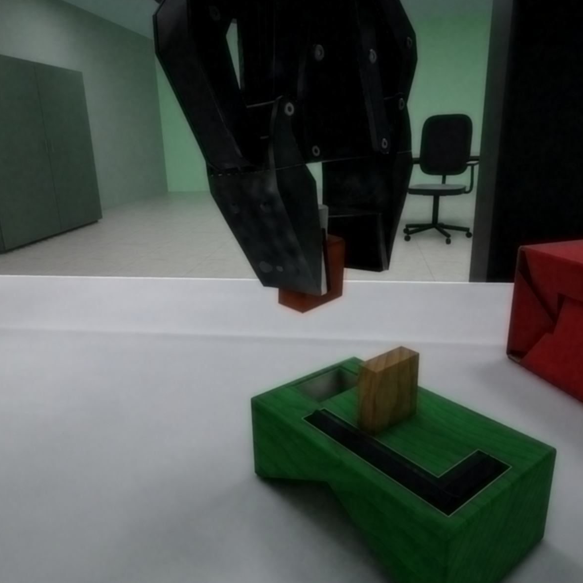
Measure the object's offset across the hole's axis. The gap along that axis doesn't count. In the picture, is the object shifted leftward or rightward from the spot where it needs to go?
It's shifted leftward.
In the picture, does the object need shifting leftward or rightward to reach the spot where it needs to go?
It needs shifting rightward.
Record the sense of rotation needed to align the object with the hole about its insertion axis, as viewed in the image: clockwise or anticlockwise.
clockwise
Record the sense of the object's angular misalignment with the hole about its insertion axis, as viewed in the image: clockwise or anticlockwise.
anticlockwise
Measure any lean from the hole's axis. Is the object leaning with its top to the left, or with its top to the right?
Top to the right
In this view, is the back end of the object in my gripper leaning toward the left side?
No
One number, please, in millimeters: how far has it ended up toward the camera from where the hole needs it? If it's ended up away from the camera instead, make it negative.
+5.7 mm
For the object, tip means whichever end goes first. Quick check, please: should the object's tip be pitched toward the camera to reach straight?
Yes
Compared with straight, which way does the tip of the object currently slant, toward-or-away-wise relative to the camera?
Away from the camera
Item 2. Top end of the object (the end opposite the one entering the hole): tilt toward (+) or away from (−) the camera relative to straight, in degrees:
4°
